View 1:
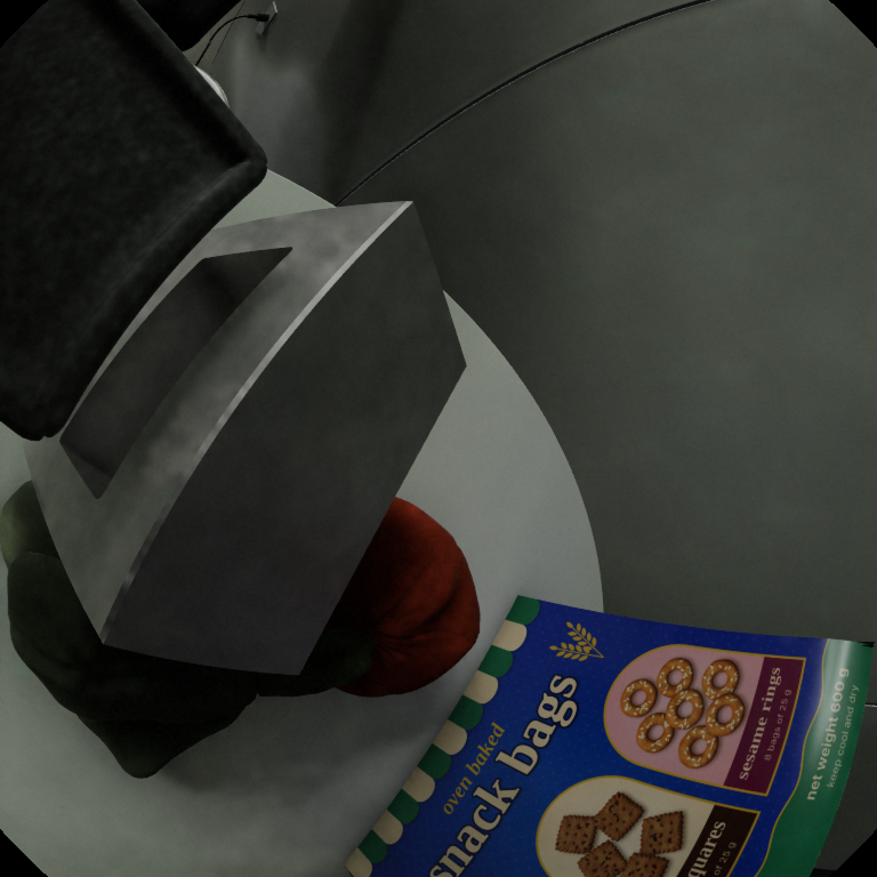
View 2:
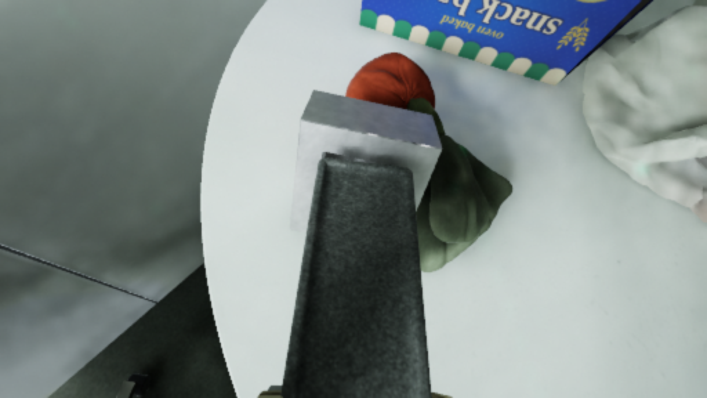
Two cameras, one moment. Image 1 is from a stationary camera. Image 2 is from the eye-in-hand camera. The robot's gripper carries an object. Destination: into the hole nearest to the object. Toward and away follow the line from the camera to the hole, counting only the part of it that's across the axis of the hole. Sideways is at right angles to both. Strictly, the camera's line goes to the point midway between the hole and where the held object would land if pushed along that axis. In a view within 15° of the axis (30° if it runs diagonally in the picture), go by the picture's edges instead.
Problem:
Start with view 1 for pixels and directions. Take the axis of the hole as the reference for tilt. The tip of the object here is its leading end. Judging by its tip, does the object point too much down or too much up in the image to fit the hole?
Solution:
up
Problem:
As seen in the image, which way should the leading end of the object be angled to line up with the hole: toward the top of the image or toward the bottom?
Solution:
bottom
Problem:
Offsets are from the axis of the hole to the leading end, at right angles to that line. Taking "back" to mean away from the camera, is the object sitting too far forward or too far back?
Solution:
too far forward
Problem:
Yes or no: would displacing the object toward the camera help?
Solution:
No
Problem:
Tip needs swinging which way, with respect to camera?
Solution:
Away from the camera.
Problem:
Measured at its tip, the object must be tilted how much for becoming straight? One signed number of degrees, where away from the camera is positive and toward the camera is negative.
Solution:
+12°
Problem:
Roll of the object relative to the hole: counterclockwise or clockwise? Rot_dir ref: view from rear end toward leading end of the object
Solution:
Counterclockwise
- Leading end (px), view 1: [140, 305]
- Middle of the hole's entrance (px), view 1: [154, 347]
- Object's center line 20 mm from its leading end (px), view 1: [54, 222]
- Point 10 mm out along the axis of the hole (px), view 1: [119, 309]
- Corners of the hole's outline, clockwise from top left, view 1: [203, 257], [295, 246], [97, 505], [58, 439]
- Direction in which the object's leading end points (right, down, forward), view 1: [0.47, 0.52, 0.72]
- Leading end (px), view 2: [362, 181]
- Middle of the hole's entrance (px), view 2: [361, 184]
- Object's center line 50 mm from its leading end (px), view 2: [358, 264]
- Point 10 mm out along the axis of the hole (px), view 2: [360, 195]
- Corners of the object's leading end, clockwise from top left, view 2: [322, 155], [410, 166], [396, 203], [319, 194]
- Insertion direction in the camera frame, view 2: [0.06, -0.62, 0.79]
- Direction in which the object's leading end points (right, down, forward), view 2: [0.05, -0.79, 0.62]
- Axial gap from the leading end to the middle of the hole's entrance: 10.0 mm
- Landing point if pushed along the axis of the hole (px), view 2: [363, 171]
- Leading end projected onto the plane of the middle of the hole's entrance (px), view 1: [179, 347]
